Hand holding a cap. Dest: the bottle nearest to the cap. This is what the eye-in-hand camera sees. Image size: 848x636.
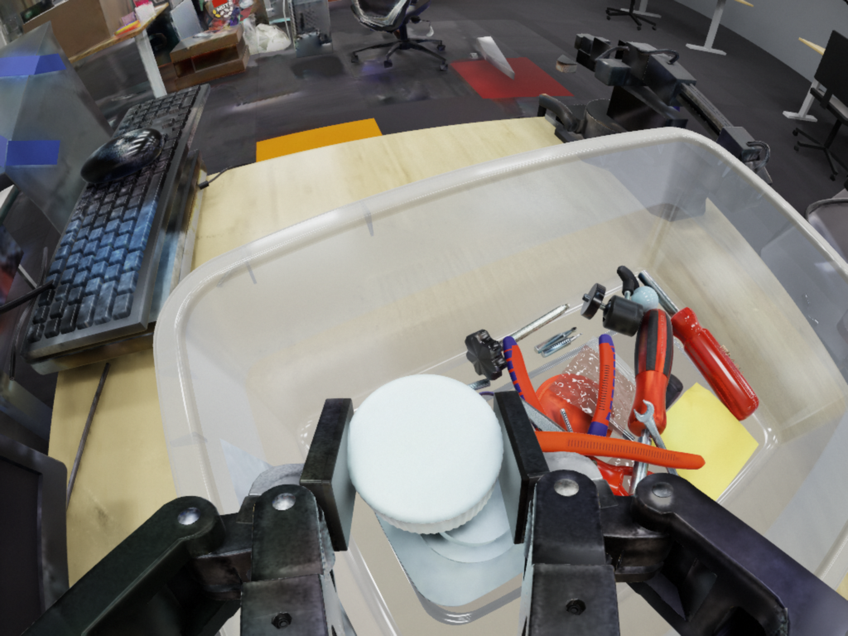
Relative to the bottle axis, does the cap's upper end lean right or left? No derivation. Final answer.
Left

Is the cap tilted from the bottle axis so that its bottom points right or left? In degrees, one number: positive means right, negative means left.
4

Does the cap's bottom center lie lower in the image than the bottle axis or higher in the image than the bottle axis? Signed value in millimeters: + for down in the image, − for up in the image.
-8.4

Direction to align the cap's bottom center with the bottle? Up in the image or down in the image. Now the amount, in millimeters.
Down, 8.4 mm

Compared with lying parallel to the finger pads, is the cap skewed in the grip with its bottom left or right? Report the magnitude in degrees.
Right, 2°

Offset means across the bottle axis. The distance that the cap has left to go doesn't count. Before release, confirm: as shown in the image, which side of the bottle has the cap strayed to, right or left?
Left

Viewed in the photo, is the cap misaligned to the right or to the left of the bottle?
Left
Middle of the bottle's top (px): (475, 498)
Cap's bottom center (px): (427, 465)
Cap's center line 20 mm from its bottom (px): (422, 444)
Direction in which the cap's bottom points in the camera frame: [0.06, 0.57, 0.82]
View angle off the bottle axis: 13°

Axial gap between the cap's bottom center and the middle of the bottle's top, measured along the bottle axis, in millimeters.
Unclear when looking along the axis: about 3 to 18 mm. A look from the side would help.
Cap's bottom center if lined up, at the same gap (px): (478, 492)
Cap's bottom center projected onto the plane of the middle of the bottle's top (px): (427, 472)
